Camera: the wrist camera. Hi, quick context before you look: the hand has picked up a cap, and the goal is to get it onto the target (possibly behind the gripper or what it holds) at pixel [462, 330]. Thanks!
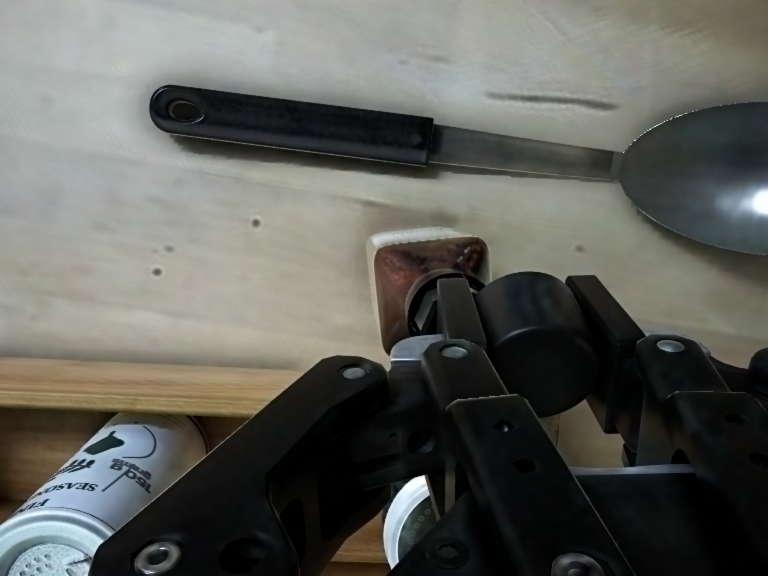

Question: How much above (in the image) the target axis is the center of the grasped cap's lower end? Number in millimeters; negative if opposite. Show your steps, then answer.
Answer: Leading end at [521, 317], target at [462, 330]
Gap along the axis ≈ 14.7 mm
Pushed straight on, it lands at [506, 306]
Its miss has a component of 23.5 px up in the image
Scale that way ≈ 3.85 px/mm
Offset = 23.5 / 3.85 = 6.1 mm
Answer: +6.1
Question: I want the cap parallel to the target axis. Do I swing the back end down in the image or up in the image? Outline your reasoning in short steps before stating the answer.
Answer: Leading end at [521, 317]
20 mm back along its center line: [539, 376]
If it were straight, that would be at [546, 334]
The difference has a component of 44.0 px down in the image
At about 4.7 px/mm, that's 44.0 / 4.7 = 9.4 mm
Its back end leans asin(9.4 / 20) = 28° that way, so its leading end points up in the image
Answer: up
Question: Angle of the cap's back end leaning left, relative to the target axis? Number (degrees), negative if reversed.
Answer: +1
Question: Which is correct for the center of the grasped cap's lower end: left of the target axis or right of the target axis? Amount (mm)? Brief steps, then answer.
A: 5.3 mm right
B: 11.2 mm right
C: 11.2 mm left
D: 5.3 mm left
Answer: Leading end at [521, 317], target at [462, 330]
Gap along the axis ≈ 14.7 mm
Pushed straight on, it lands at [506, 306]
Its miss has a component of 43.4 px right
Scale that way ≈ 3.87 px/mm
Offset = 43.4 / 3.87 = 11.2 mm
Answer: B
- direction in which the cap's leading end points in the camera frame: [-0.03, -0.59, 0.81]
